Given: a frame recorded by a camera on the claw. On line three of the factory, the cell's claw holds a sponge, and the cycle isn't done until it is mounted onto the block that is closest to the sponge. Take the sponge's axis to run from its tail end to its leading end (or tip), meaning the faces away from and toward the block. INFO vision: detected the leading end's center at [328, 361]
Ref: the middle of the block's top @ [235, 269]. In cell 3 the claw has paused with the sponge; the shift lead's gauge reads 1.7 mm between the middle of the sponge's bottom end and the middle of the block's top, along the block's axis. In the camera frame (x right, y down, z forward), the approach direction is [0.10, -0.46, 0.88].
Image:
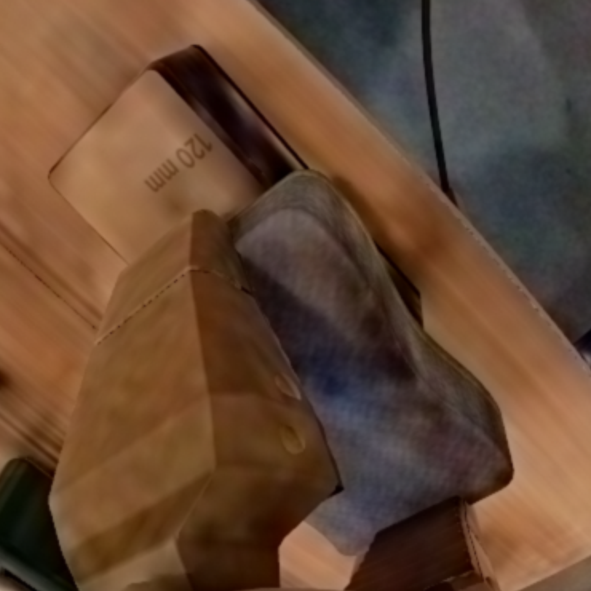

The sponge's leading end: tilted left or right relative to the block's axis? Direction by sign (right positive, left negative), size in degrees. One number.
-0.2

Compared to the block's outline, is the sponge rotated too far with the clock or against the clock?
with

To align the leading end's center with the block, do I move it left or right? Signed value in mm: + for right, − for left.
-36.0

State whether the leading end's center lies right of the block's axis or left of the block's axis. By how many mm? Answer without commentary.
36.0 mm right

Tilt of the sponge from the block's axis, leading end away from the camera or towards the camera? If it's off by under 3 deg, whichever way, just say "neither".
neither

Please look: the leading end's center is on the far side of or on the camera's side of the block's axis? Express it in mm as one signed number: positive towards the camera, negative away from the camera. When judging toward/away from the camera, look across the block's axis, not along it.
-23.6

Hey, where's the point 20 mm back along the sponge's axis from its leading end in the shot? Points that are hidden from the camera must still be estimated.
[323, 399]

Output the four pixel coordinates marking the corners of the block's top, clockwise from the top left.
[156, 54], [430, 358], [301, 435], [41, 178]

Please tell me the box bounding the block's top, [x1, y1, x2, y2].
[41, 54, 430, 435]

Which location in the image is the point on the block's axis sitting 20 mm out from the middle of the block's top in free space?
[221, 302]

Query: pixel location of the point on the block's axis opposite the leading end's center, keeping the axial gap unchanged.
[234, 272]

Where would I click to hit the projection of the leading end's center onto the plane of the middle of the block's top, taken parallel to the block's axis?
[328, 358]

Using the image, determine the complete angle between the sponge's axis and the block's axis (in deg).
0.7
